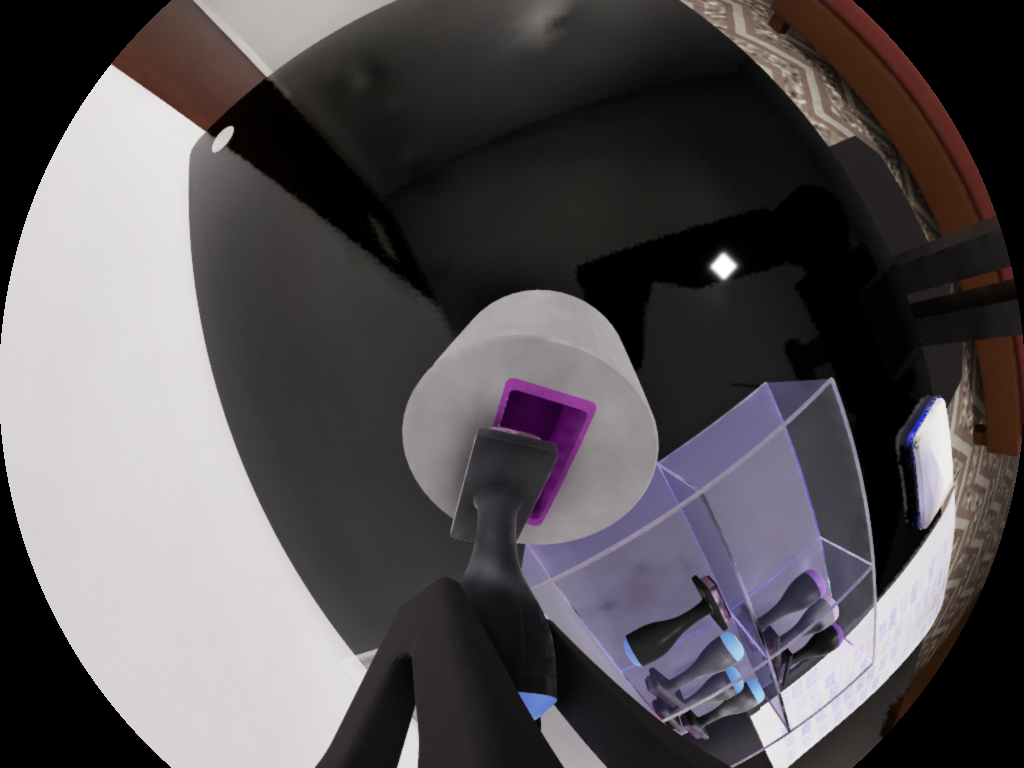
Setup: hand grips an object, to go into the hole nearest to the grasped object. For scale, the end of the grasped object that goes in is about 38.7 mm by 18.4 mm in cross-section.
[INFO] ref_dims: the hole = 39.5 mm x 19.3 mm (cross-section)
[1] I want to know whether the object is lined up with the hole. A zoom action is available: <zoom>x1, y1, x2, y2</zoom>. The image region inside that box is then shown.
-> <zoom>350, 280, 720, 650</zoom>
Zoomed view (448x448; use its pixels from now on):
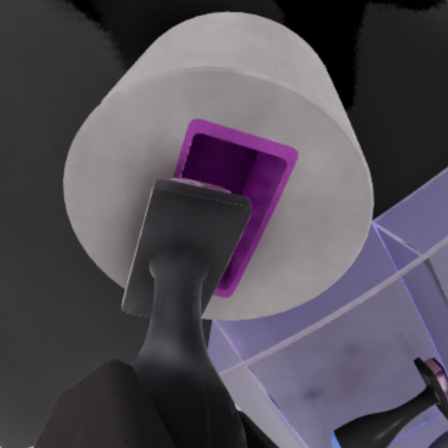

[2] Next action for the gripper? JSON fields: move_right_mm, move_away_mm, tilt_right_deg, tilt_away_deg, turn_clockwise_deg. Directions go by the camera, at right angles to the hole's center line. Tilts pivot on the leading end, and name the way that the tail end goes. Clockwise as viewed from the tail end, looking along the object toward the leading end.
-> {"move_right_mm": 6.1, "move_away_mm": -4.7, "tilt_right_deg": -8, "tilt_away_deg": -2, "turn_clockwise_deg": 0}

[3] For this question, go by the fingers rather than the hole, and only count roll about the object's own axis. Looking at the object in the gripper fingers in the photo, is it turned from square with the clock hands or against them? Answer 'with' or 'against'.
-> against

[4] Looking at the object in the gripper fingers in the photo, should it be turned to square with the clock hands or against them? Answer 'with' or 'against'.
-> with

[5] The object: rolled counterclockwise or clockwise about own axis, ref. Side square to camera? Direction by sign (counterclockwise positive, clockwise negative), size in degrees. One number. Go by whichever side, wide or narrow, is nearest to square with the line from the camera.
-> -12
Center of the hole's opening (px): (213, 222)
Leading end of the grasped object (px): (180, 239)
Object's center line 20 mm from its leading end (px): (176, 314)
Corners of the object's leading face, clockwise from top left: (170, 173), (232, 186), (188, 291), (138, 281)
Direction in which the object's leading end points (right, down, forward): [0.01, -0.49, 0.87]
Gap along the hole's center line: 2.5 mm
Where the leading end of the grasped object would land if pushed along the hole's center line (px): (182, 232)
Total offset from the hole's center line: 7.7 mm
